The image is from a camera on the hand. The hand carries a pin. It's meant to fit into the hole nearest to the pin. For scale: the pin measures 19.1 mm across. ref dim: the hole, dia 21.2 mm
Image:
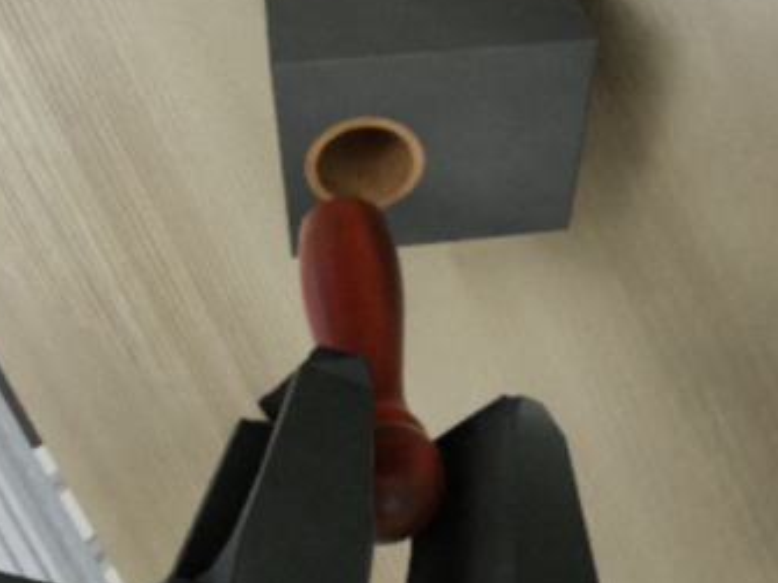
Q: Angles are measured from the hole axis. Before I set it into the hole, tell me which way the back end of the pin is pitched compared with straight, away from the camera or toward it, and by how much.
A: Toward the camera by 9°
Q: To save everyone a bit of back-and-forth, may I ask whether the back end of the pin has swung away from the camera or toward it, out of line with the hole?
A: Toward
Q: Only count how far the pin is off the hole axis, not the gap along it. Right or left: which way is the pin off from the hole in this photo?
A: It's off to the left.
